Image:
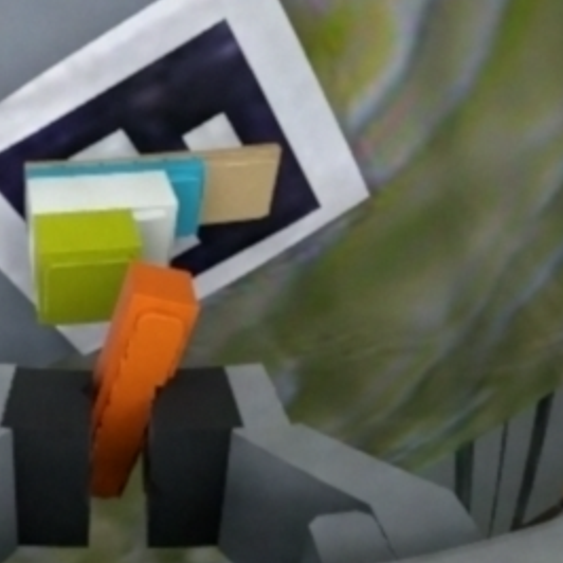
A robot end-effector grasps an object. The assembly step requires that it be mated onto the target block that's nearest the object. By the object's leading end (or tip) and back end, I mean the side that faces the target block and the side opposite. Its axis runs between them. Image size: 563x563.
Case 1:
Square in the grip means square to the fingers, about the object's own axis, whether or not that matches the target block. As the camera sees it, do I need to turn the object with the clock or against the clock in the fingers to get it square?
against
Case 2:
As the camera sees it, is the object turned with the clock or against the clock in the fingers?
with
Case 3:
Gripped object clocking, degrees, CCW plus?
-15.1°
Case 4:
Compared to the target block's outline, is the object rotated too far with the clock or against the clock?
with
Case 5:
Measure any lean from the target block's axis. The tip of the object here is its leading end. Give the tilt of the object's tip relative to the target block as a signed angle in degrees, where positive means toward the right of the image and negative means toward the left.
+6.7°
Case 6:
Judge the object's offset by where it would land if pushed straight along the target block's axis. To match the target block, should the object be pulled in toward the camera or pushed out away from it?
Pushed out
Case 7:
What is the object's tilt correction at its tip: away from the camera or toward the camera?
The tip needs 18.8° toward the camera.
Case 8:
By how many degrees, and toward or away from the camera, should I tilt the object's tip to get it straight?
18.8 degrees, toward the camera.
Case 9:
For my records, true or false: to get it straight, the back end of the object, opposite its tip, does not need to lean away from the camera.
False
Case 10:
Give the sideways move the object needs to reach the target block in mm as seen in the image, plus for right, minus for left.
-2.6 mm
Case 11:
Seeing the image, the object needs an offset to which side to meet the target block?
The left
